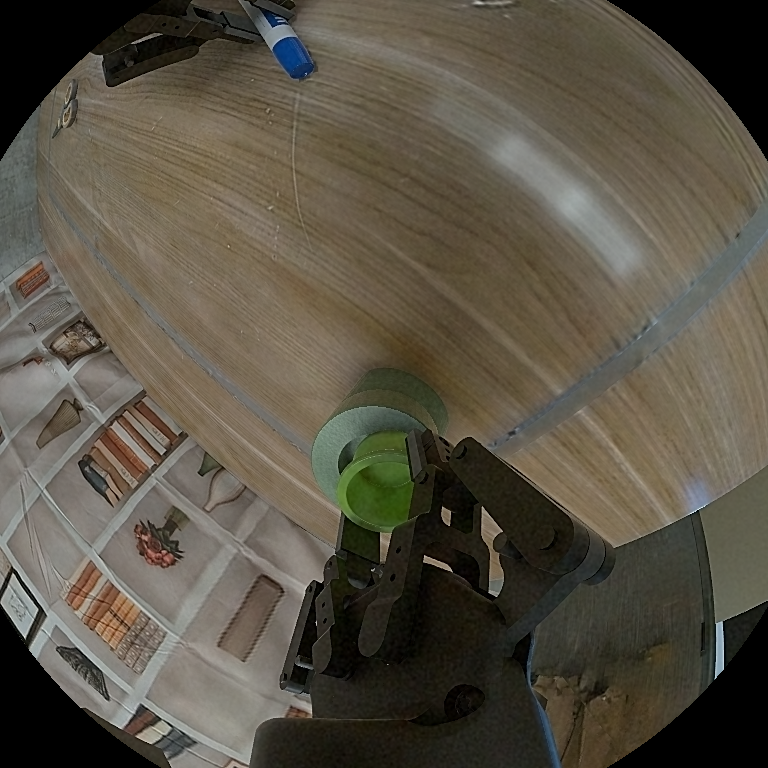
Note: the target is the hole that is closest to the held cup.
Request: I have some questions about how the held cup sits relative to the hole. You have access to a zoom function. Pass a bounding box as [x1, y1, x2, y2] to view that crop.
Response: [310, 360, 490, 540]
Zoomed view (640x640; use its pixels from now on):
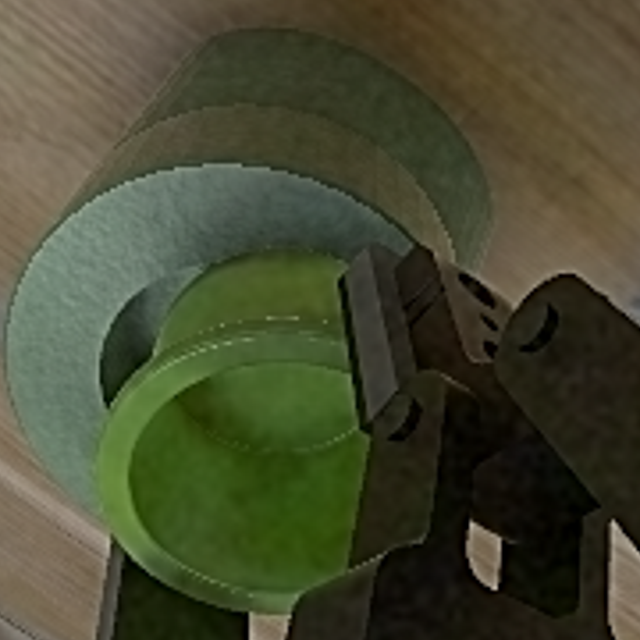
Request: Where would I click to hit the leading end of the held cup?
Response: x=281, y=354
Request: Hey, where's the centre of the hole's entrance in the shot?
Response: x=232, y=386
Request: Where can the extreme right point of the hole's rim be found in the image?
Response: x=366, y=412
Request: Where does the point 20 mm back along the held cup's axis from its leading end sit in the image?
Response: x=281, y=426
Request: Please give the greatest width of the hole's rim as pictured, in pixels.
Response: 272 px
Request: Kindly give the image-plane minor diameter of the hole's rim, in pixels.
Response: 230 px
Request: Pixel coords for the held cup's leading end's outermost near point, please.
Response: x=304, y=247
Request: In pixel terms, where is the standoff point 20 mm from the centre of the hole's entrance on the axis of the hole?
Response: x=217, y=449
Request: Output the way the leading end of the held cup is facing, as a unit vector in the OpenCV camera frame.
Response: [0.01, -0.32, 0.95]
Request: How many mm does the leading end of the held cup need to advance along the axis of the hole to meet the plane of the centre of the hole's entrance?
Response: 5 mm
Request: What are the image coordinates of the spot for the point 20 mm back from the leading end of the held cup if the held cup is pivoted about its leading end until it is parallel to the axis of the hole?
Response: x=270, y=418
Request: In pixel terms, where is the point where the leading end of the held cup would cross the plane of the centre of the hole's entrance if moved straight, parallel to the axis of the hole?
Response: x=283, y=340
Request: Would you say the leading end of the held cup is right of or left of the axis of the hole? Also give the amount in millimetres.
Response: Right, 7 mm
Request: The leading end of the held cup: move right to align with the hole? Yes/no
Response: No
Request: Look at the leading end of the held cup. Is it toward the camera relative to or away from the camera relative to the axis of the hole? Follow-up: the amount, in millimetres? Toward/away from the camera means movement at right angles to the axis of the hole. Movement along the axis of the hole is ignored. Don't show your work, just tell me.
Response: Toward, 11 mm
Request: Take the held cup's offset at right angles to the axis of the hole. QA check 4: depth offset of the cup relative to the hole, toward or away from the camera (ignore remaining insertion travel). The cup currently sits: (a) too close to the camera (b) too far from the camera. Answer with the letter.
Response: a
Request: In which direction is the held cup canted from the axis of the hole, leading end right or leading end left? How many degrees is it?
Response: Left, 5°
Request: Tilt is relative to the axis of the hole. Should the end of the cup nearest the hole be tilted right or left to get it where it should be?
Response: right
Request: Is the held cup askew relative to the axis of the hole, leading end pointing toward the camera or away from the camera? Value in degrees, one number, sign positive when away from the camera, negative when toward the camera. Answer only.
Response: -3
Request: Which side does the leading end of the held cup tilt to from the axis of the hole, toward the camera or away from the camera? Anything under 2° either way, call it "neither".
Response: Toward
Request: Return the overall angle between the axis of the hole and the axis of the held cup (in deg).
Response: 6°
